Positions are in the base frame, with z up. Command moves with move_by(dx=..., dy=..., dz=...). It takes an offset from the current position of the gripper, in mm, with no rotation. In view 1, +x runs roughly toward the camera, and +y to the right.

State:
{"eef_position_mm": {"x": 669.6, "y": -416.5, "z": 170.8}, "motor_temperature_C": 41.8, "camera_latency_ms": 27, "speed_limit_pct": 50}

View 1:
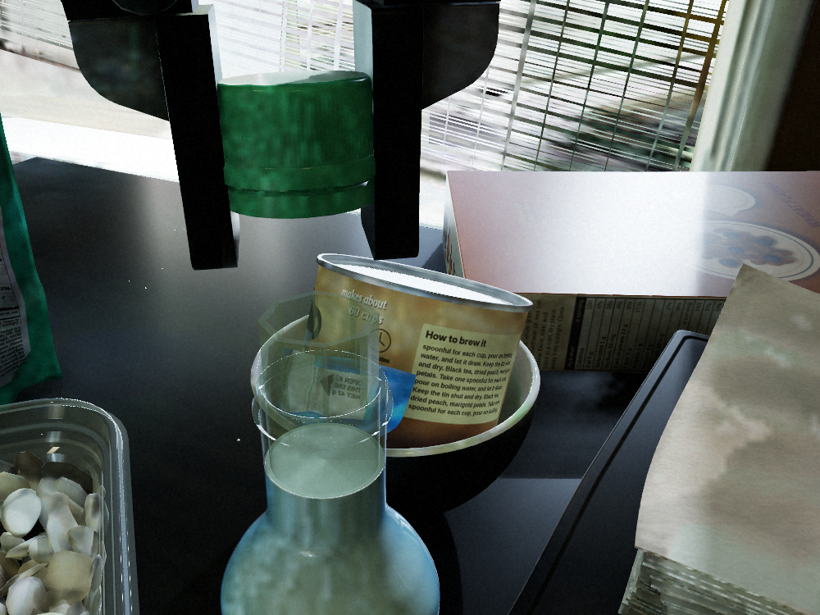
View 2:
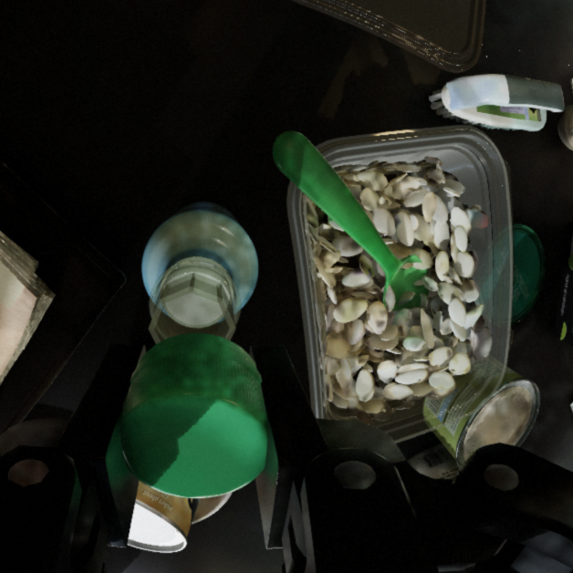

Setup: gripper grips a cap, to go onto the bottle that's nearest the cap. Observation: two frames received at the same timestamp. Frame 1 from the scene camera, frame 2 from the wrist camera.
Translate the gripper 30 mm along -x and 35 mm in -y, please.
move_by(dx=-30.0, dy=-35.0, dz=0.0)
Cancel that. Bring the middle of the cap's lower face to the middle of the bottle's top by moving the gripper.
move_by(dx=4.9, dy=2.7, dz=-19.1)
